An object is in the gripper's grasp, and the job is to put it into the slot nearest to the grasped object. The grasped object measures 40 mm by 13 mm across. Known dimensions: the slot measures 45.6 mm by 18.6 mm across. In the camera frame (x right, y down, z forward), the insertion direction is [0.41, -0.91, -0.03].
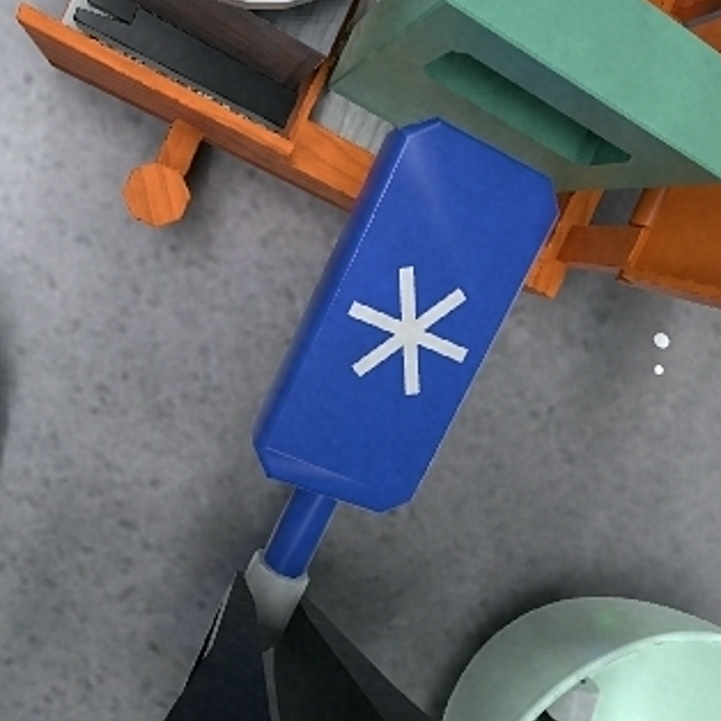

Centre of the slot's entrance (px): x=526, y=114
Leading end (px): x=486, y=147
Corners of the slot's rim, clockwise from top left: x=417, y=69, x=457, y=47, x=639, y=160, x=580, y=166
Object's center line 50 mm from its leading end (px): x=384, y=356
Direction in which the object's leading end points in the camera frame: [0.42, -0.90, -0.14]
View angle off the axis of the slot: 69°
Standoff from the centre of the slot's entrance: 9 mm
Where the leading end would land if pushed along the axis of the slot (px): x=504, y=108
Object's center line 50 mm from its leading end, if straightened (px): x=388, y=361
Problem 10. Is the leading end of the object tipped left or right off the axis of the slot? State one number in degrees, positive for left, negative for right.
-2
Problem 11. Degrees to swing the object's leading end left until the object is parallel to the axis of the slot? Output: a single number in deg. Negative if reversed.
2
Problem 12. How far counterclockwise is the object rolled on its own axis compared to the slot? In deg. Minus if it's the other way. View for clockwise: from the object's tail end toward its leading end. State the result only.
2
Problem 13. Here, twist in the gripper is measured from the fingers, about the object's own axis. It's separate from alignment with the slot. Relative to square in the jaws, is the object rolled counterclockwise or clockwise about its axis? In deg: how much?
Counterclockwise, 2°
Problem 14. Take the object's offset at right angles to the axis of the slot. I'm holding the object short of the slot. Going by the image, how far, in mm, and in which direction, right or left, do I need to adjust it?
4 mm, right
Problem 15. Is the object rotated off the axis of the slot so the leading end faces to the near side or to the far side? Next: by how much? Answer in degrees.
Near side, 6°
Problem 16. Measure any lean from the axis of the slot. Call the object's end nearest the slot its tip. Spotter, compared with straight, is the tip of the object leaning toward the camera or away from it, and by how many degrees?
Toward the camera, 6°
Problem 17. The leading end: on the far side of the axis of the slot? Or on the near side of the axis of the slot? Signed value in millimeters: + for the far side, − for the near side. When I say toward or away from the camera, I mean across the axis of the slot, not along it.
2
